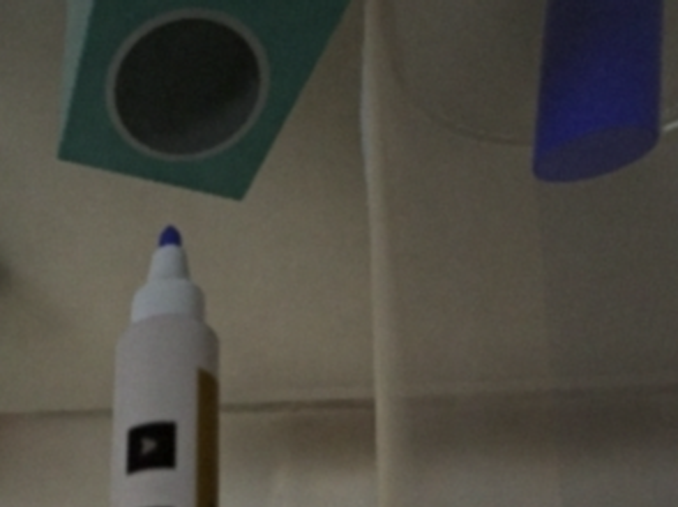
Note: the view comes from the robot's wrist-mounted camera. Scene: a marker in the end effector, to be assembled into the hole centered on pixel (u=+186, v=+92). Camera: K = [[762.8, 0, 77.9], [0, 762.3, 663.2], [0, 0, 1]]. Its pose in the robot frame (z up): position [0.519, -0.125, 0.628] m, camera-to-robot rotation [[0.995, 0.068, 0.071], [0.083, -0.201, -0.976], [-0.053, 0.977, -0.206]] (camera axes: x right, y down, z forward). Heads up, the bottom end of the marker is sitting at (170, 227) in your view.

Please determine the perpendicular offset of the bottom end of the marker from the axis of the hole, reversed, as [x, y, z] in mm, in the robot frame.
[-1.8, 19.6, 0.0]
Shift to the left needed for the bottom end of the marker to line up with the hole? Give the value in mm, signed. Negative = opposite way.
-1.9
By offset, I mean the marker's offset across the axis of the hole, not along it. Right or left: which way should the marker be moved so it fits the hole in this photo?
right
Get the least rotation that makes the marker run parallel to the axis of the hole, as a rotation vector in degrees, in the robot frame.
[0, 0, 0]
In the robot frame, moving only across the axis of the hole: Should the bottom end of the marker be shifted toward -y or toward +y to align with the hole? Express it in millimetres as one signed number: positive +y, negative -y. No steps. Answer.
19.6
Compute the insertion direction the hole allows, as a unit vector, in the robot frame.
[0.00, 0.00, -1.00]
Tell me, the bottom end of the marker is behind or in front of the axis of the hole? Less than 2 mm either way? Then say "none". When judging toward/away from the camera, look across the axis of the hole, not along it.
Behind
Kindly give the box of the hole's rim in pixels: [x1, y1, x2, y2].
[114, 18, 260, 154]
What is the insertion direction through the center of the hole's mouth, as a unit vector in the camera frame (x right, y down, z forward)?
[0.05, -0.98, 0.21]
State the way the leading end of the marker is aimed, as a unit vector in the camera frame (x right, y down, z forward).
[0.04, -0.98, 0.21]
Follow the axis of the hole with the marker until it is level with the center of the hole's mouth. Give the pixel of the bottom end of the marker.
(171, 198)
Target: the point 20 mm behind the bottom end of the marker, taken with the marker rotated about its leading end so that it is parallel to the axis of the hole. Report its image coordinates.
(167, 329)
